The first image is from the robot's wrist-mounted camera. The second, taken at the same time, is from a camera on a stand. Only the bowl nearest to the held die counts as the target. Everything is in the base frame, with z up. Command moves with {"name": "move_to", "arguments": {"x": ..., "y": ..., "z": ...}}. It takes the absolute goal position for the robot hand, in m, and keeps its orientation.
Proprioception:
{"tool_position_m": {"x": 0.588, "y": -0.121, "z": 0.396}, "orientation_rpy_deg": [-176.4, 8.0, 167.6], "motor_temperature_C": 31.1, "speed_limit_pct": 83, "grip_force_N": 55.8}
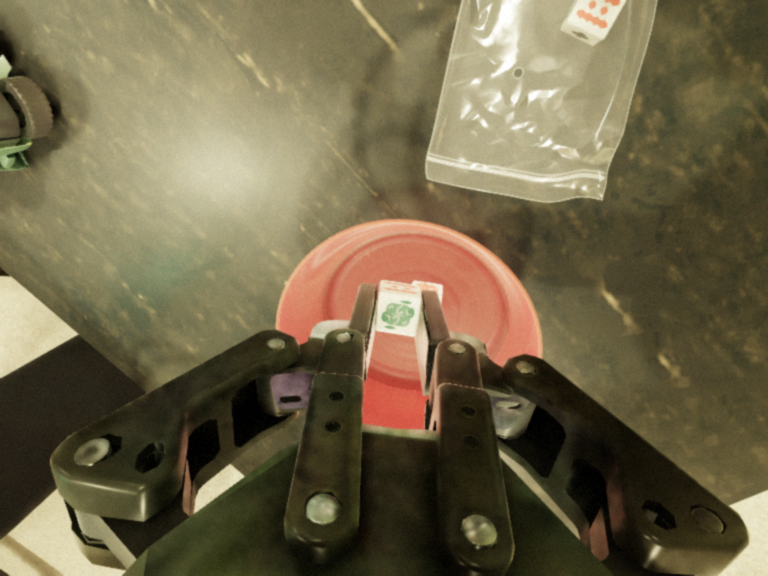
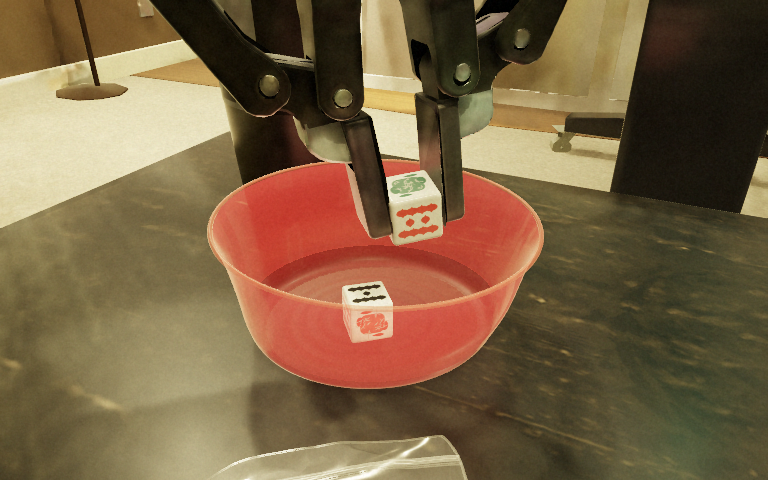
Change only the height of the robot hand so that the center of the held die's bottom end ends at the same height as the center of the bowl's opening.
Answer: {"name": "move_to", "arguments": {"x": 0.588, "y": -0.121, "z": 0.388}}
